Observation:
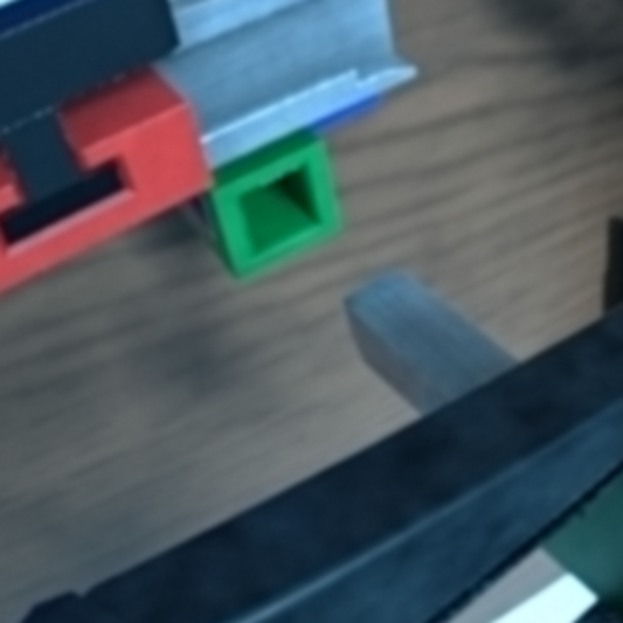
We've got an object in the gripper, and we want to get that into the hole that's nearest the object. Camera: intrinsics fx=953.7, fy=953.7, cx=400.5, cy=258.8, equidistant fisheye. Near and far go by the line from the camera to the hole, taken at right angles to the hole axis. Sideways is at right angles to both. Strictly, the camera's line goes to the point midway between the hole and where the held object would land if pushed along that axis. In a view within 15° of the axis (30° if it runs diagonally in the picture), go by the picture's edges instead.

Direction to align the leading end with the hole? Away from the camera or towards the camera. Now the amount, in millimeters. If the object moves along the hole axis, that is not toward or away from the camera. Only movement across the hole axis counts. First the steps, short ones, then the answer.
Leading end at (369, 304), hole at (279, 212)
Gap along the axis ≈ 27.4 mm
Pushed straight in, it lands at (302, 236)
Its miss has a component of 32.4 px away from the camera
Scale that way ≈ 3.51 px/mm
Offset = 32.4 / 3.51 = 9.2 mm
Answer: towards, 9.2 mm

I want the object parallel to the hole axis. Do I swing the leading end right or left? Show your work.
Leading end at (369, 304)
50 mm back along its center line: (546, 455)
If it were straight, that would be at (531, 466)
The difference has a component of 18.3 px right
At about 6.09 px/mm, that's 18.3 / 6.09 = 3.0 mm
Its rear end leans asin(3.0 / 50) = 3° that way, so its leading end points left
Answer: right
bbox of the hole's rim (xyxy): [236, 164, 320, 259]
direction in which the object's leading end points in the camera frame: [-0.60, -0.47, 0.64]
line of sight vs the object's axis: 50°
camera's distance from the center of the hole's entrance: 19.9 cm
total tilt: 4°
